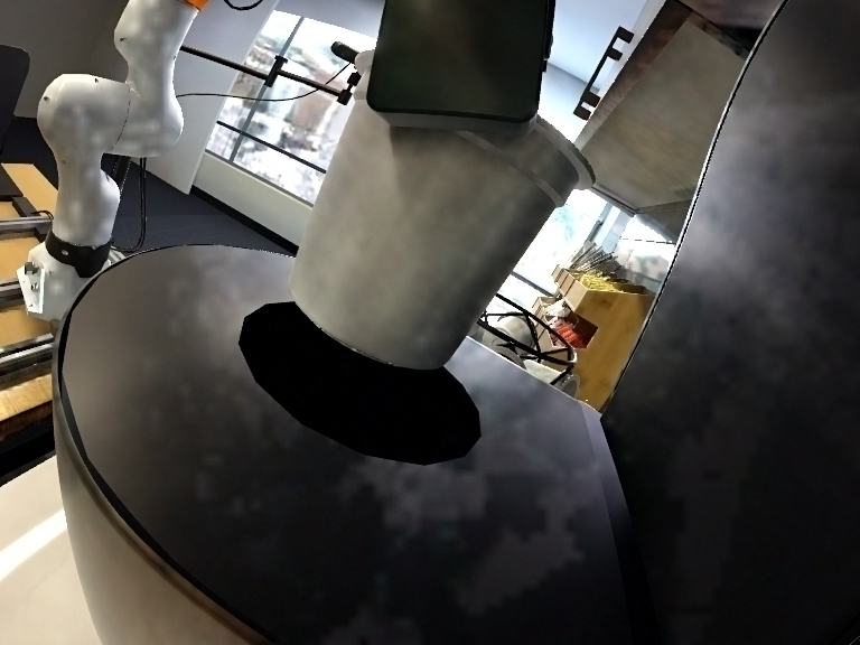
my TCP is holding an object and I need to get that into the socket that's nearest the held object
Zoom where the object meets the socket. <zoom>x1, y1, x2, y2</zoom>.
<zoom>110, 20, 640, 550</zoom>
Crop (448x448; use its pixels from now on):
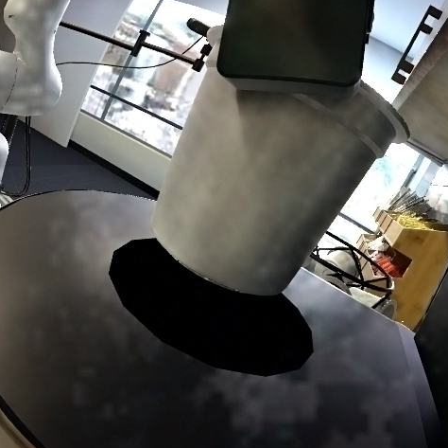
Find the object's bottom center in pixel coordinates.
[216, 256]
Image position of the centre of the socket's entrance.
[216, 295]
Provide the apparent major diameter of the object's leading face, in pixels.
146 px
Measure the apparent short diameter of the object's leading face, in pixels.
51 px
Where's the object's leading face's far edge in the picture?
[227, 238]
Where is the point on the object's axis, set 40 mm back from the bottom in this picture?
[297, 104]
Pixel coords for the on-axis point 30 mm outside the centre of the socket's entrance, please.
[271, 188]
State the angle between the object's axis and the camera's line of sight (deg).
70 degrees
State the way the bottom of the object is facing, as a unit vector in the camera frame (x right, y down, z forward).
[-0.47, 0.84, 0.26]
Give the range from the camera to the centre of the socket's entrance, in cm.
8.9 cm
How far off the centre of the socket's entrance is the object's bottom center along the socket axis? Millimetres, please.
9.8 mm
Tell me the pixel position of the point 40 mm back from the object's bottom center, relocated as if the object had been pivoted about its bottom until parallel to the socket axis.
[296, 103]
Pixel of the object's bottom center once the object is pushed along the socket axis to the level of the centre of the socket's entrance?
[200, 289]
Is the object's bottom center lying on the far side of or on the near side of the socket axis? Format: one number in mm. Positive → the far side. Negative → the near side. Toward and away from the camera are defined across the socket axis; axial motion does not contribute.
-0.8
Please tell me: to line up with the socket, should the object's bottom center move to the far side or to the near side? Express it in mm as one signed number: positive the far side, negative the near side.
+0.8
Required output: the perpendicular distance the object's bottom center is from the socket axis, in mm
4.2 mm
